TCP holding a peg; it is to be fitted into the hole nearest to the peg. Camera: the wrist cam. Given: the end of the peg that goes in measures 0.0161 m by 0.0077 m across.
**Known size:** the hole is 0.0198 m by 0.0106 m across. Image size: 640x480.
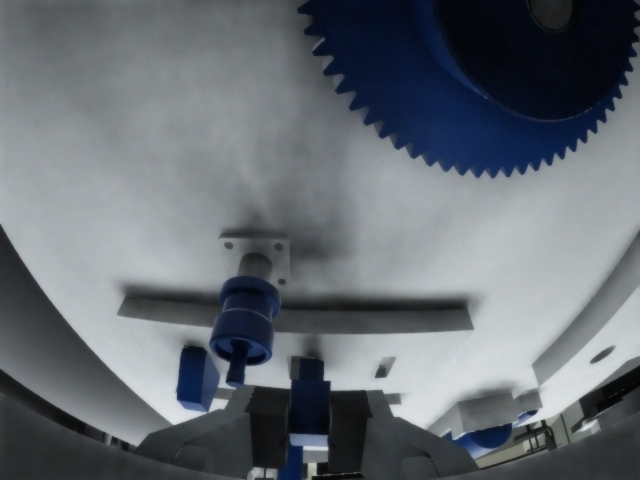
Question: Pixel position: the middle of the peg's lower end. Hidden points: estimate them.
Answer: (312, 368)
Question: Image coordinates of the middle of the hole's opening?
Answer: (303, 369)
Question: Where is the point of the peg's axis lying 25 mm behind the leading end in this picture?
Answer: (309, 439)
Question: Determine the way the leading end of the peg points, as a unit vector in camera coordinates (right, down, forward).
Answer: [0.03, -0.67, 0.74]
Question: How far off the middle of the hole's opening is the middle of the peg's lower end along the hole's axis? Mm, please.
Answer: 1 mm
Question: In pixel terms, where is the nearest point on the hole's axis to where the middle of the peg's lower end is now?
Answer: (303, 372)
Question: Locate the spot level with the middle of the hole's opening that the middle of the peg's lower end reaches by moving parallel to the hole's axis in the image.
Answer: (312, 365)
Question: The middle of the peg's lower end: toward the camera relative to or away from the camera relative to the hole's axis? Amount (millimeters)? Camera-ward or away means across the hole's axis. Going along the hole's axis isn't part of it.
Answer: toward, 3 mm
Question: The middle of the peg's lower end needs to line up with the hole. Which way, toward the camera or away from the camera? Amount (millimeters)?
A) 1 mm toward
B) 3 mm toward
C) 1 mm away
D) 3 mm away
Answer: D
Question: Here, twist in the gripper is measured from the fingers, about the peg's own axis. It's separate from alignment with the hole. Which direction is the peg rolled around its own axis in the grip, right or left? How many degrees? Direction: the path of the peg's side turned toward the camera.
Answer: 0 degrees
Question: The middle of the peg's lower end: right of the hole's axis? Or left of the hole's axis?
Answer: right
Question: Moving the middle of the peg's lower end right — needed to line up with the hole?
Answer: no
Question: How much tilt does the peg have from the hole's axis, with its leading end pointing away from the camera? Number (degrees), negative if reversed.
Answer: -2
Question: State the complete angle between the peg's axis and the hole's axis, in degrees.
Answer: 2 degrees
